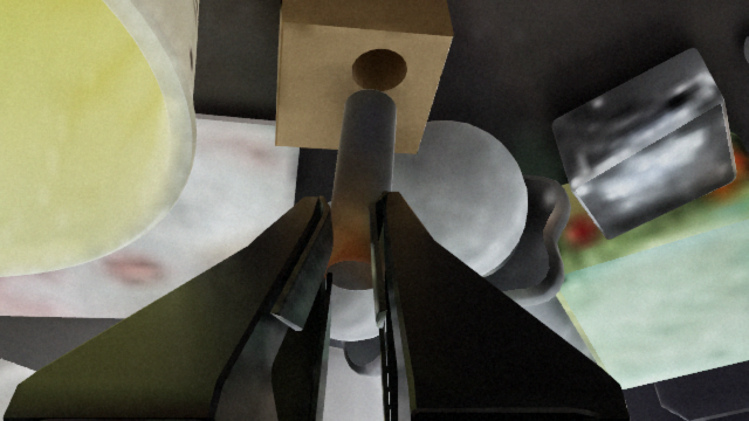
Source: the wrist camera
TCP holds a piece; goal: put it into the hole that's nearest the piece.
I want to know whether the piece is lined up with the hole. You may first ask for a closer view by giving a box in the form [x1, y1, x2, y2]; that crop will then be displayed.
[240, 0, 530, 290]
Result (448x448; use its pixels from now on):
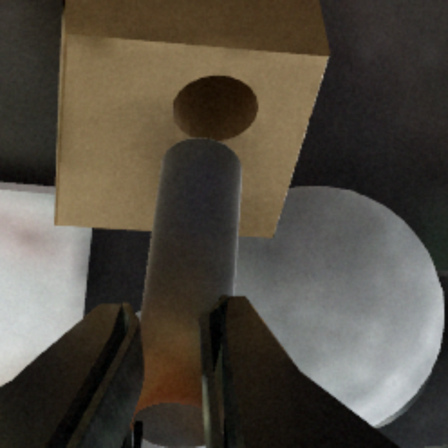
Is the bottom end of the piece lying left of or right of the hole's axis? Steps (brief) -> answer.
Leading end at [201, 165], hole at [215, 109]
Gap along the axis ≈ 9.6 mm
Pushed straight in, it lands at [198, 124]
Its miss has a component of 18.3 px left
Scale that way ≈ 6.2 px/mm
Offset = 18.3 / 6.2 = 3.0 mm
So: left
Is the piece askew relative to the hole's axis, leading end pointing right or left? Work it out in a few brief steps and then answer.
Leading end at [201, 165]
30 mm back along its center line: [186, 317]
If it were straight, that would be at [214, 318]
The difference has a component of 27.4 px left
At about 7.17 px/mm, that's 27.4 / 7.17 = 3.8 mm
Its tail end leans asin(3.8 / 30) = 7° that way, so its leading end points right
So: right
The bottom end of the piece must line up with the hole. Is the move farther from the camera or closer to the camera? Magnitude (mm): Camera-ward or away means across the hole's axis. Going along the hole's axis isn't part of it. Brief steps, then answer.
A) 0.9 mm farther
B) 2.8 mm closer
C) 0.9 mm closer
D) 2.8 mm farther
Leading end at [201, 165], hole at [215, 109]
Gap along the axis ≈ 9.6 mm
Pushed straight in, it lands at [198, 124]
Its miss has a component of 12.9 px farther from the camera
Scale that way ≈ 4.69 px/mm
Offset = 12.9 / 4.69 = 2.8 mm
So: B
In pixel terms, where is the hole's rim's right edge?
[258, 105]
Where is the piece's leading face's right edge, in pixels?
[242, 165]
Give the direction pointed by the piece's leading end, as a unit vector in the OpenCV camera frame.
[0.07, -0.80, 0.60]
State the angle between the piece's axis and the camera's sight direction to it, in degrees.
44
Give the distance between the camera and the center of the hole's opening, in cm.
16.8 cm
